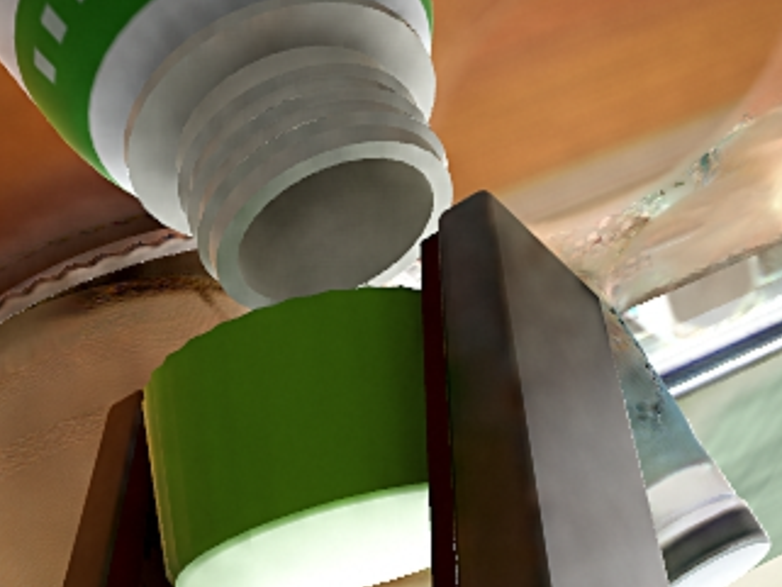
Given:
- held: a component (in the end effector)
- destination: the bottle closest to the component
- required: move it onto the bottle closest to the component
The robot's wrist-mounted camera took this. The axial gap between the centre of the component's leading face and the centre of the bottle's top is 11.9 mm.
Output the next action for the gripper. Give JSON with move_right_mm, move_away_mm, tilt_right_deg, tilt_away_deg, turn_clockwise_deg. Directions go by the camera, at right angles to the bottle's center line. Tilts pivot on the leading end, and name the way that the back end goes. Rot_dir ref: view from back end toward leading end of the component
{"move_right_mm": 7.1, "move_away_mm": -1.6, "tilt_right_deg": 11, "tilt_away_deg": -6, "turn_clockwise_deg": 0}
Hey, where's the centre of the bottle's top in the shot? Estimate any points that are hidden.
(338, 233)
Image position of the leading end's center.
(318, 371)
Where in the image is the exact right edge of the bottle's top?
(452, 180)
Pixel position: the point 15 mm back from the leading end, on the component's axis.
(353, 535)
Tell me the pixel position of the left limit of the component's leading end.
(151, 418)
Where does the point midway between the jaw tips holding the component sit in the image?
(342, 359)
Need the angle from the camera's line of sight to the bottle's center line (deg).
55°
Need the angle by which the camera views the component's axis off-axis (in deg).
68°
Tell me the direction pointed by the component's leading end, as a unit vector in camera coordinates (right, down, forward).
[-0.24, -0.81, 0.54]
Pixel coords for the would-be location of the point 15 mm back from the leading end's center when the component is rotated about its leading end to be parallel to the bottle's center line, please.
(381, 518)
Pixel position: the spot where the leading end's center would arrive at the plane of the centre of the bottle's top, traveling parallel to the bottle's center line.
(276, 272)
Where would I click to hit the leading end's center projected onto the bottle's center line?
(385, 329)
